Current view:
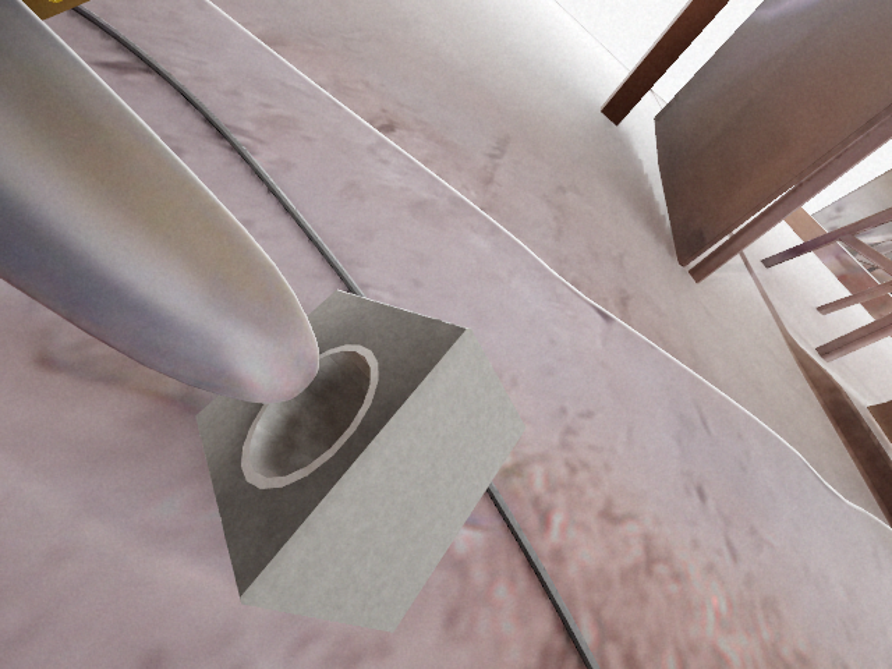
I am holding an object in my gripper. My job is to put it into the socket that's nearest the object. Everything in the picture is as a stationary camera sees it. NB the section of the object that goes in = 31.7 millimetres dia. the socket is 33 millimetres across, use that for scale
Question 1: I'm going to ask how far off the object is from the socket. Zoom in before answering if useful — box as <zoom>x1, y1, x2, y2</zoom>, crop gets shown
<zoom>0, 50, 510, 560</zoom>
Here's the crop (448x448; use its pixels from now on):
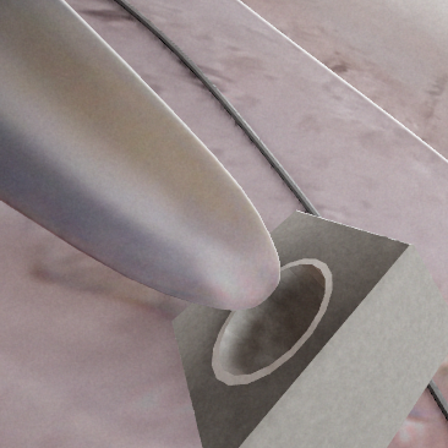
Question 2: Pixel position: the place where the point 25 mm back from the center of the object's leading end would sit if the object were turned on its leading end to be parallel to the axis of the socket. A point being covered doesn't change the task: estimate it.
(188, 230)
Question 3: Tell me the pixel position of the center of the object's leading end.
(263, 291)
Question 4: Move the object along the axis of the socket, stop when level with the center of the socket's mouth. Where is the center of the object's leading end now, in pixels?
(266, 294)
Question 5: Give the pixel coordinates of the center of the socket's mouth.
(272, 311)
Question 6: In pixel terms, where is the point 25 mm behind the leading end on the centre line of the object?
(188, 228)
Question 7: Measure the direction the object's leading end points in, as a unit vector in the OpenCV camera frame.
[0.50, 0.70, 0.51]
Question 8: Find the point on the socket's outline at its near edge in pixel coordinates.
(302, 336)
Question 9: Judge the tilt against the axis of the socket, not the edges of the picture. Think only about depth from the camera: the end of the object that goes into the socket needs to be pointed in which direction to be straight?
Away from the camera
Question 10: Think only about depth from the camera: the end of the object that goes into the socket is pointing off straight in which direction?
Toward the camera
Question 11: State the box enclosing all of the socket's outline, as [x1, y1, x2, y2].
[219, 264, 325, 374]
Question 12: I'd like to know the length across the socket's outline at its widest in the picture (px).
139
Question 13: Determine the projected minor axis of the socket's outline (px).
67
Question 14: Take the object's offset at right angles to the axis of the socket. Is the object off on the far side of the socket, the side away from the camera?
Yes
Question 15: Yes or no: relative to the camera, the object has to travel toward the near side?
Yes
